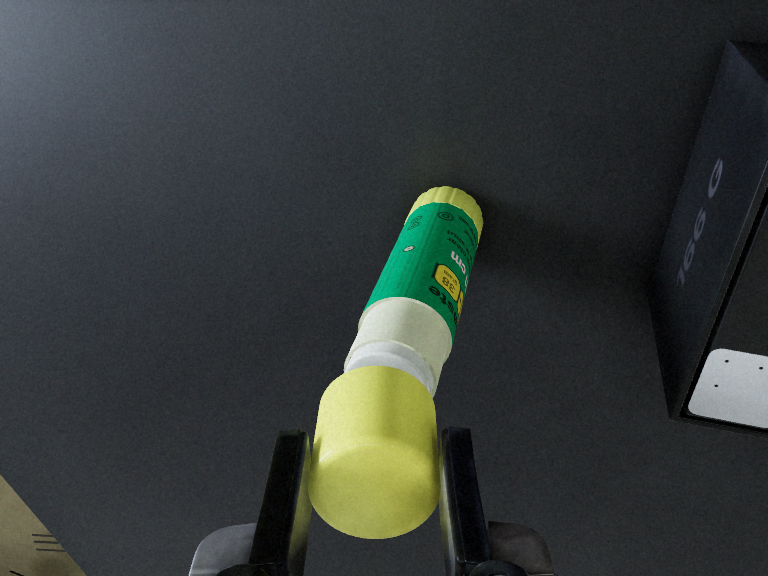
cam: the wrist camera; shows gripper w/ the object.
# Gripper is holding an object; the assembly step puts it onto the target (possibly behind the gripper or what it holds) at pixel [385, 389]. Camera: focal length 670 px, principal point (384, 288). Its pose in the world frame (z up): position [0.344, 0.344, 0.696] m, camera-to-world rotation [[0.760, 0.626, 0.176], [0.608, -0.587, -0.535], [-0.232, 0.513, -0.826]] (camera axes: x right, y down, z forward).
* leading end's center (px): (377, 413)
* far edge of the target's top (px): (374, 420)
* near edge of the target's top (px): (397, 356)
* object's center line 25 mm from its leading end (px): (374, 480)
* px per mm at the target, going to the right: 3.6
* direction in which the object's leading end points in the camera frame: [0.02, -0.46, 0.89]
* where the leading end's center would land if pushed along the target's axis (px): (385, 389)
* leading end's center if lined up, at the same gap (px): (376, 413)
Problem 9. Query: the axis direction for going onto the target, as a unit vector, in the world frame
[0.00, 0.00, -1.00]
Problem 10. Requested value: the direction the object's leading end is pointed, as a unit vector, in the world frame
[-0.12, -0.20, -0.97]
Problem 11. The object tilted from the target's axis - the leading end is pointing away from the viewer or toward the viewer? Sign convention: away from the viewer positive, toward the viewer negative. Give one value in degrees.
7.9
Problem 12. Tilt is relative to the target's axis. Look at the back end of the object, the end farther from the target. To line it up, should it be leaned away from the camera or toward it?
Away
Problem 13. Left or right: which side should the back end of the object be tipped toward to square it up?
Left
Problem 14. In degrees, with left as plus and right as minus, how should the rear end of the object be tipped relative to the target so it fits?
+10.8°
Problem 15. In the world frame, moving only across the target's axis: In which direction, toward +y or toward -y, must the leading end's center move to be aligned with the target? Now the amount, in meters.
0.0000 m
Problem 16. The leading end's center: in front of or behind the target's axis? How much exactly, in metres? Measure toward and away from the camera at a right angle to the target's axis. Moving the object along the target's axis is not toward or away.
behind, 0.0001 m
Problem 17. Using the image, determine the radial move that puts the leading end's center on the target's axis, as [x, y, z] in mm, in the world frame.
[-0.1, 0.0, 0.0]
